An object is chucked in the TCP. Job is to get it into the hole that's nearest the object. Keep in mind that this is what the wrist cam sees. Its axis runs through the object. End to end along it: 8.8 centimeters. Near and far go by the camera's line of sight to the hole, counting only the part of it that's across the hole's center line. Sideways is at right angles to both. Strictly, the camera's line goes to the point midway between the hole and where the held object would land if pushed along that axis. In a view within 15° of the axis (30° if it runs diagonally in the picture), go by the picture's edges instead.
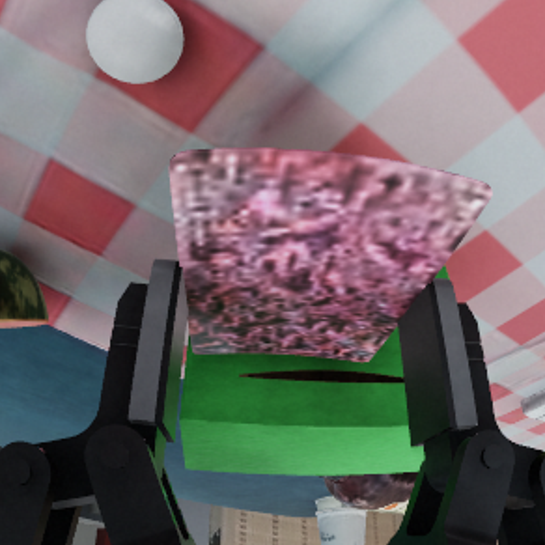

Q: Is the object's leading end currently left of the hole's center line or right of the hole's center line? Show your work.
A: Leading end at [281, 356], hole at [335, 376]
Gap along the axis ≈ 2.6 mm
Pushed straight in, it lands at [280, 360]
Its miss has a component of 57.1 px left
Scale that way ≈ 3.06 px/mm
Offset = 57.1 / 3.06 = 18.7 mm
Answer: Left

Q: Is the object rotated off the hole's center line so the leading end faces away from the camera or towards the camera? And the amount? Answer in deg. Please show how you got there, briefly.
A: If it were straight, the object would be seen about 30° from end-on
It's seen about 22° from end-on
Its rear end leans 30 - 22 = 8° towards the camera, so its leading end points away from the camera
Answer: Away, 8 degrees
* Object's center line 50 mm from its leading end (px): [306, 279]
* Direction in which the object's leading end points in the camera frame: [-0.14, 0.59, 0.80]
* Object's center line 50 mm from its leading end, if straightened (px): [313, 255]
